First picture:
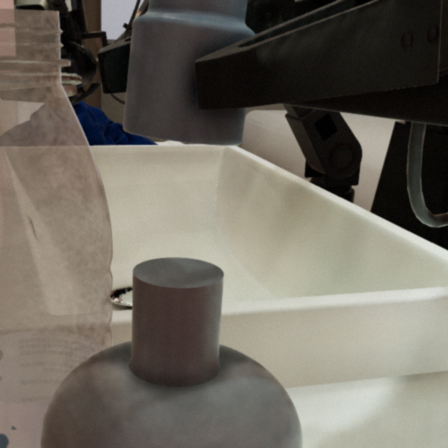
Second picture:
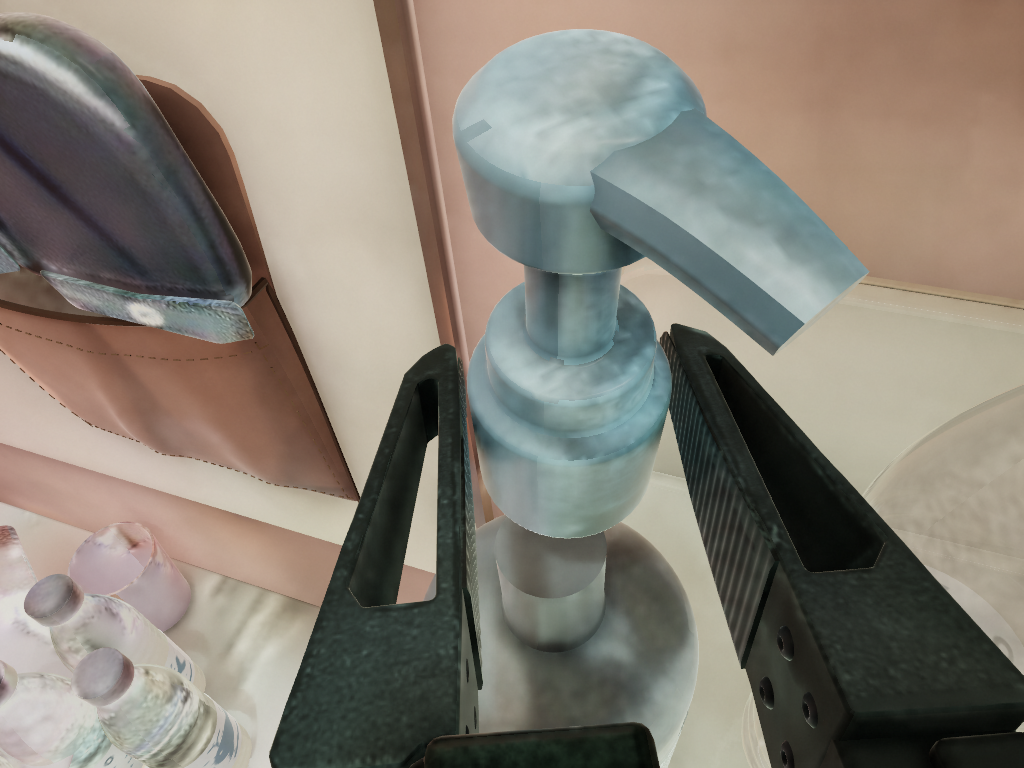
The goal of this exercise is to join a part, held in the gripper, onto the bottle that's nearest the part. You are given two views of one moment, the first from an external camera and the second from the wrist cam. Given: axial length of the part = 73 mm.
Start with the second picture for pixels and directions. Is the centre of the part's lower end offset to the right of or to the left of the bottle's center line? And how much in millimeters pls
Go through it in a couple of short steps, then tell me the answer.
Lower end at [565, 459], bottle at [550, 545]
Gap along the axis ≈ 33.9 mm
Pushed straight on, it lands at [567, 553]
Its miss has a component of 16.3 px to the right
Scale that way ≈ 4.77 px/mm
Offset = 16.3 / 4.77 = 3.4 mm
Final answer: right, 3.4 mm

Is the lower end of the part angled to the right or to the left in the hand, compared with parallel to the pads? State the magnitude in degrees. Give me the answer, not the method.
0°

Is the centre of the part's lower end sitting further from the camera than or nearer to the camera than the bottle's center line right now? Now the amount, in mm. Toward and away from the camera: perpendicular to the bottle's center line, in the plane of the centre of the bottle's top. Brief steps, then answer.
The second picture: lower end at [565, 459], bottle at [550, 545]
The first picture: lower end at [182, 137], bottle at [178, 271]
Let g be the gap along the axis, d the offset away from the second picture's camera, and s the offset to the right in the second picture
s ≈ 3.4 mm
In the second picture it looks 14.4 mm out along the axis: 0.48 g + 0.88 d - 0.02 s = 14.4
In the first picture it looks 33.2 mm out along the axis: 0.94 g - 0.19 d + 0.28 s = 33.2
Solving: g = 33.9 mm, d = -2.0 mm
Final answer: nearer, 2.0 mm

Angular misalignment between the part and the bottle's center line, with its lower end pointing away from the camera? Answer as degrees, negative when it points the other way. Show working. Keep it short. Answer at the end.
Lower end at [565, 459]
50 mm back along its center line: [573, 252]
If it were straight, that would be at [561, 220]
The difference has a component of 29.8 px nearer to the camera
At about 5.21 px/mm, that's 29.8 / 5.21 = 5.7 mm
Its rear end leans asin(5.7 / 50) = 7° that way, so its lower end points further from the camera
Final answer: 7

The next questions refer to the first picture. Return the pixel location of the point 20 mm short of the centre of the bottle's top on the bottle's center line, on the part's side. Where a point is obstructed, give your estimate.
[181, 196]

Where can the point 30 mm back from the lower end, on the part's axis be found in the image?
[197, 9]

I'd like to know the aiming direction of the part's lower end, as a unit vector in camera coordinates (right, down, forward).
[-0.12, 0.96, 0.27]

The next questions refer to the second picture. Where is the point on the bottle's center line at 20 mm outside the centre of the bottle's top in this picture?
[547, 493]

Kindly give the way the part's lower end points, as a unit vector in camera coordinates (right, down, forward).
[0.04, 0.57, 0.82]

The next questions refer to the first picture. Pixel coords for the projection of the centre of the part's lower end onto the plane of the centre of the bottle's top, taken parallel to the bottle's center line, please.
[177, 266]

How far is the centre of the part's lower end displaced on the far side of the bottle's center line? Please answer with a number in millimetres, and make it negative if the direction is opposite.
3.9
